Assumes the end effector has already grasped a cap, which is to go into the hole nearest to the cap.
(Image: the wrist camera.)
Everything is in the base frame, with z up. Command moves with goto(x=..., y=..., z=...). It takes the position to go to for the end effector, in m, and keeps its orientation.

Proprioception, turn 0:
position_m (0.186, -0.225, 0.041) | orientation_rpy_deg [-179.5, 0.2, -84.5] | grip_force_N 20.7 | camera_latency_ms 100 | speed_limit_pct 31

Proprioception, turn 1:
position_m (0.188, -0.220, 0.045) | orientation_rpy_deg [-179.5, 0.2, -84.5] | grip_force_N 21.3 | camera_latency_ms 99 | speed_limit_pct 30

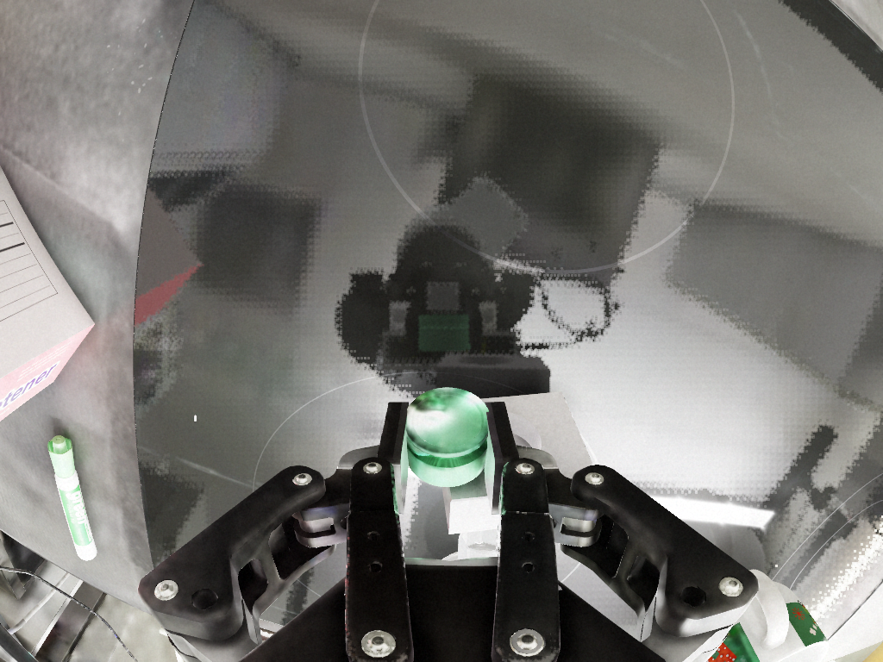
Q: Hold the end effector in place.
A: goto(x=0.188, y=-0.220, z=0.045)

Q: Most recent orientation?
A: [-179.5, 0.2, -84.5]
